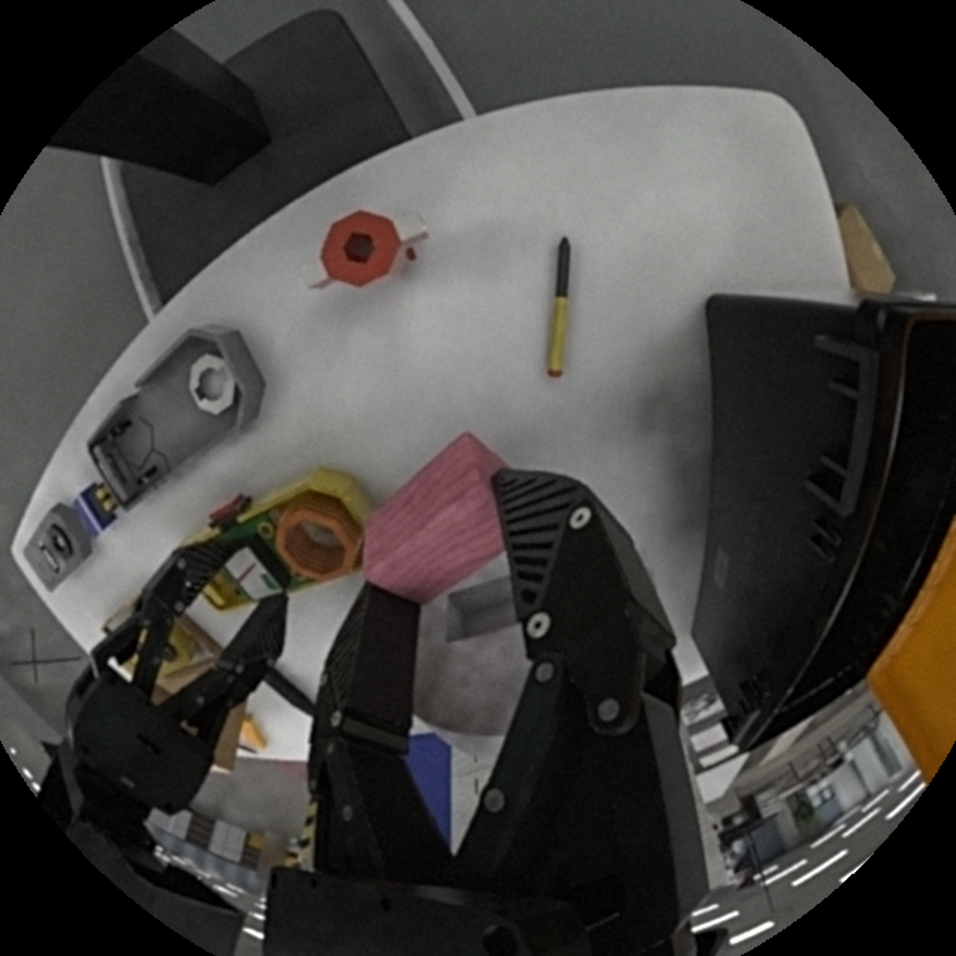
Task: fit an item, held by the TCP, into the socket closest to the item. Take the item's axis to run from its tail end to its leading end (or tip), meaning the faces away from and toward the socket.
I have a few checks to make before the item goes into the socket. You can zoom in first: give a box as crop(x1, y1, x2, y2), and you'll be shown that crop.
crop(380, 390, 730, 740)
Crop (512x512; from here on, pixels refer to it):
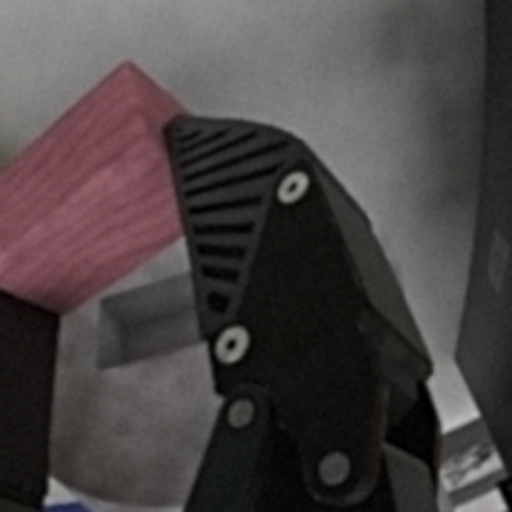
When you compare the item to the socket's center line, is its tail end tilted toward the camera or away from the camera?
toward
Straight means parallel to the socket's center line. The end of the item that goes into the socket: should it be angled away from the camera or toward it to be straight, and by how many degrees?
Toward the camera, 10°
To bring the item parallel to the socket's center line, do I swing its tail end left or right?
right
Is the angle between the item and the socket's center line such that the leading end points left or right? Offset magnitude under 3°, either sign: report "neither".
right
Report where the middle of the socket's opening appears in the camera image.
(186, 307)
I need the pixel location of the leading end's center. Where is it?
(133, 222)
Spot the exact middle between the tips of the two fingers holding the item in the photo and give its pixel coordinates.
(104, 213)
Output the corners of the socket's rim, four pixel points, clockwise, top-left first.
(99, 298), (268, 243), (292, 313), (96, 371)
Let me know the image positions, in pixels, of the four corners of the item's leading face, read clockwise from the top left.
(57, 234), (203, 121), (236, 204), (65, 319)
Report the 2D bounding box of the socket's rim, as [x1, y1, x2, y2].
[96, 243, 292, 371]
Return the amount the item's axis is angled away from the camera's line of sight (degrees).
51°
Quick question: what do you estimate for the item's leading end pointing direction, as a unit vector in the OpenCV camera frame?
[0.66, 0.51, 0.56]
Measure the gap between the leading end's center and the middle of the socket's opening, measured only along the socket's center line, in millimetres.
40.9 mm
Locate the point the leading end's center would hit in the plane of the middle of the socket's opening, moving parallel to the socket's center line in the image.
(179, 312)
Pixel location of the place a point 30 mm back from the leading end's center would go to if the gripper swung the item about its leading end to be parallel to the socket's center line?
(92, 138)
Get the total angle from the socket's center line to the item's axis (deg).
26°
